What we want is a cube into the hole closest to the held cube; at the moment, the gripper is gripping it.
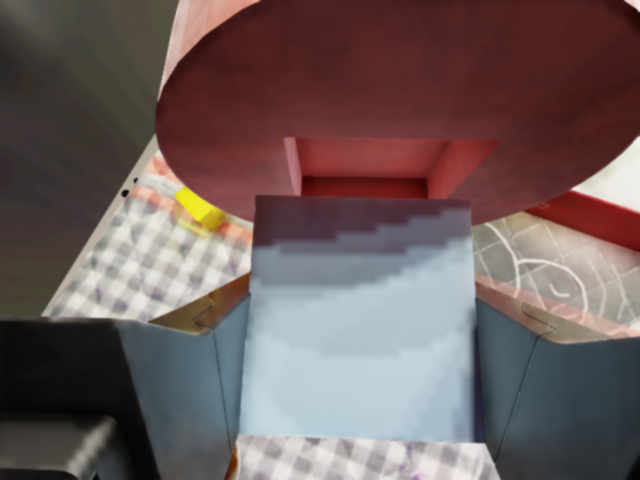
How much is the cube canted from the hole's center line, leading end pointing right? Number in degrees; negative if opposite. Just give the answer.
1
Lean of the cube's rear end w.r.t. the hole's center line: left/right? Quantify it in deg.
1° left
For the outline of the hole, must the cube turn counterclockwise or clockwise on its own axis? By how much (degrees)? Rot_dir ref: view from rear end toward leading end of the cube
0°
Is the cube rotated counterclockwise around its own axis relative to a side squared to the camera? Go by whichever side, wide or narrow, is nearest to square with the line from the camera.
no
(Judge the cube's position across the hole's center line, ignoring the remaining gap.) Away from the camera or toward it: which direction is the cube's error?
Away from the camera.
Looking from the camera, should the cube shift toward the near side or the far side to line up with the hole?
Near side
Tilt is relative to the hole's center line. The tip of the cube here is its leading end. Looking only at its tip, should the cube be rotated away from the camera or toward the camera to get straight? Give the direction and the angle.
Away from the camera, 6°
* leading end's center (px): (352, 221)
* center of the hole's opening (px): (374, 187)
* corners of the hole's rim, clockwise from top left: (281, 137), (503, 139), (429, 216), (299, 214)
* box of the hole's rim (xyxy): [281, 137, 503, 216]
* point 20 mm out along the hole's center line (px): (375, 239)
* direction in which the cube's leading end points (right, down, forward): [0.03, -0.99, 0.17]
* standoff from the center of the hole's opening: 12.2 mm
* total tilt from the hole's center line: 6°
